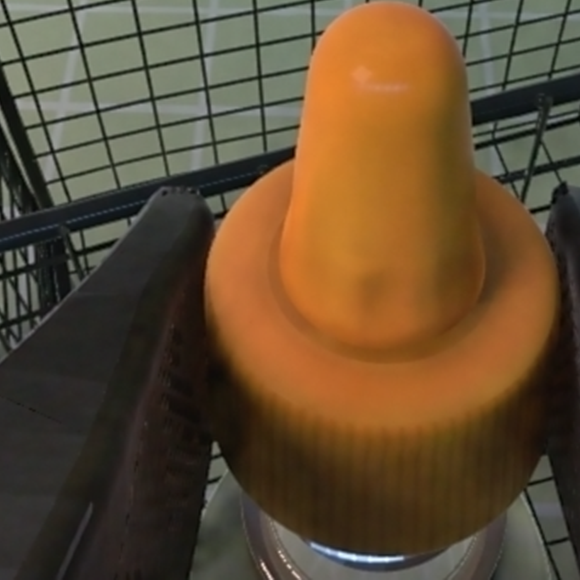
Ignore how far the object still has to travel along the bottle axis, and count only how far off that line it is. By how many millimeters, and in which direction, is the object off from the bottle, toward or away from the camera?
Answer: 3 mm toward the camera

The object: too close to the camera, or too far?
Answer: Too close

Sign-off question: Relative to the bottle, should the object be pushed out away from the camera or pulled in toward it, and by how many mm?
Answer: Out away from the camera, 3 mm

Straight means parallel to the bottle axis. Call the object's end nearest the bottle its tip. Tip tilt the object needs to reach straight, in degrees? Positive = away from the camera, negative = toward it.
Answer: +13°

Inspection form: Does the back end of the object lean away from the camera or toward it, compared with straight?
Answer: The back end leans 13° away from the camera.
